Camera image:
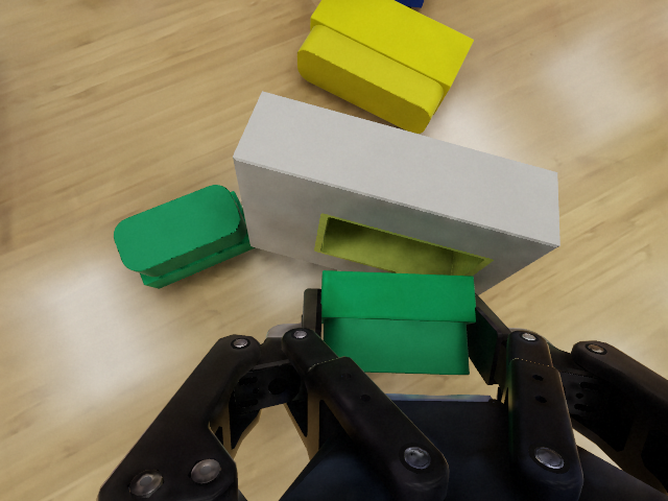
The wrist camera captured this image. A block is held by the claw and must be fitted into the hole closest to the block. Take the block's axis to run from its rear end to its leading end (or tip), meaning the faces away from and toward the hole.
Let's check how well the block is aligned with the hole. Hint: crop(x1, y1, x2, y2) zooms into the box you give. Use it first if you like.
crop(280, 130, 560, 410)
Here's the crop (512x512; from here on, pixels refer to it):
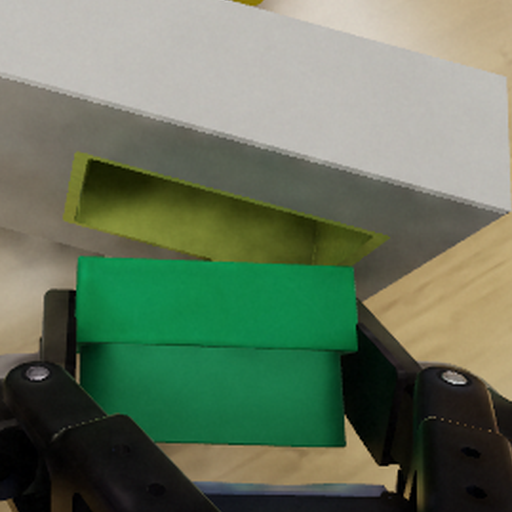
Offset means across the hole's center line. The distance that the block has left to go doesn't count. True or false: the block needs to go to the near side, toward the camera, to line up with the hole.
True
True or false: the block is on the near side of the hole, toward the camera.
False
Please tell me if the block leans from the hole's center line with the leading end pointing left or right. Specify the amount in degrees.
11° left
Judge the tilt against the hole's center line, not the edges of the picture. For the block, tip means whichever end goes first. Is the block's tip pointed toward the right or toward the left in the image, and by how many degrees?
Toward the left, 11°
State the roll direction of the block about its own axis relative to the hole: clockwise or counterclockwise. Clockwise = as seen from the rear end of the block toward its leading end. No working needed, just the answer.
counterclockwise
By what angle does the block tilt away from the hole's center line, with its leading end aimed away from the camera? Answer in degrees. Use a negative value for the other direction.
-10
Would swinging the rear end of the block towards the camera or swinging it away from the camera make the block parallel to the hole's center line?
towards
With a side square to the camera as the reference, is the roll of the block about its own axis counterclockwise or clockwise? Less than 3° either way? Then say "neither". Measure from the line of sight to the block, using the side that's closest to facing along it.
clockwise
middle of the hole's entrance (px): [210, 228]
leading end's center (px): [204, 274]
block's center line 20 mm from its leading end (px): [205, 357]
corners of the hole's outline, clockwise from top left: [87, 157], [374, 235], [310, 285], [73, 221]
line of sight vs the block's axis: 78°
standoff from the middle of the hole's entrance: 11.1 mm
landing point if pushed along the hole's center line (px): [211, 235]
